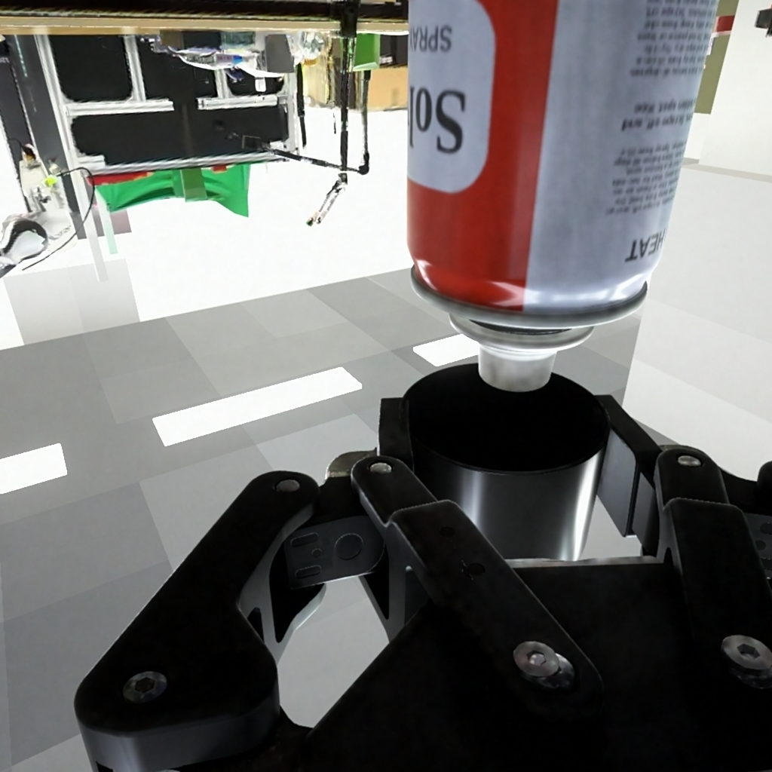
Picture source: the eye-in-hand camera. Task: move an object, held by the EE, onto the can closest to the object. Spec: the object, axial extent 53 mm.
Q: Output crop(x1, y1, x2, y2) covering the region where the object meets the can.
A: crop(340, 310, 700, 670)
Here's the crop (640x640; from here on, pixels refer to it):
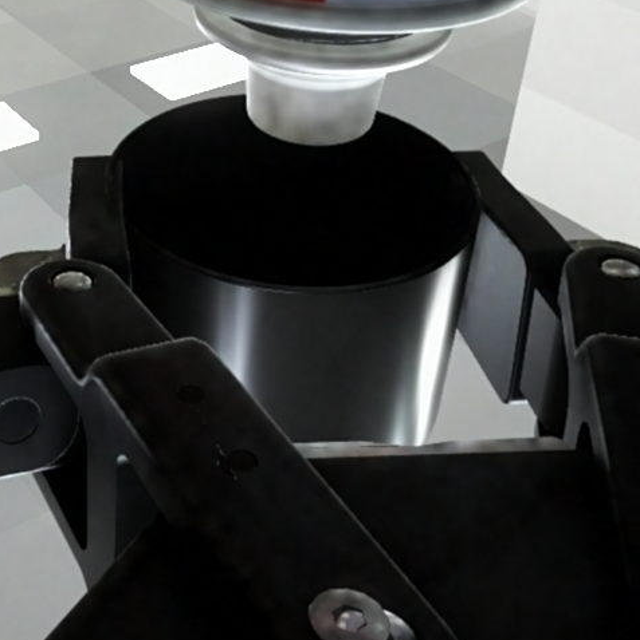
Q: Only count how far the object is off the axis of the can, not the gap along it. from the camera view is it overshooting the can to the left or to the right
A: to the left
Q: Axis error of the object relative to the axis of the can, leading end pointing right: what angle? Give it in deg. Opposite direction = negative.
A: -1
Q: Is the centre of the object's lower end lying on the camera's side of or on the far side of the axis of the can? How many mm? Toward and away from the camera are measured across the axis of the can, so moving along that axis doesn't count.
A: Far side, 3.9 mm
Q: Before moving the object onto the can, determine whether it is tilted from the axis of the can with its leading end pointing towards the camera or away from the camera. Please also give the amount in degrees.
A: Towards, 1 deg
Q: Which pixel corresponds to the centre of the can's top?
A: (309, 117)
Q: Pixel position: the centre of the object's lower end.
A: (288, 177)
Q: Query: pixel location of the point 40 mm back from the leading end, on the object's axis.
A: (269, 385)
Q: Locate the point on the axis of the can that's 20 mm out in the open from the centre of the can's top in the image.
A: (295, 239)
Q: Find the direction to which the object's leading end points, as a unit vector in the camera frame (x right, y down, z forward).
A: [-0.02, -0.87, -0.50]
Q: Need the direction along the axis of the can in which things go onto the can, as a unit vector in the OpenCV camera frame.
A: [0.00, -0.87, -0.49]
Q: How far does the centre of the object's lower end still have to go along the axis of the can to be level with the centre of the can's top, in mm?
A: 12.0 mm
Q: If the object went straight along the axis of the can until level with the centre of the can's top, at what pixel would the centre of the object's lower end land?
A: (296, 103)
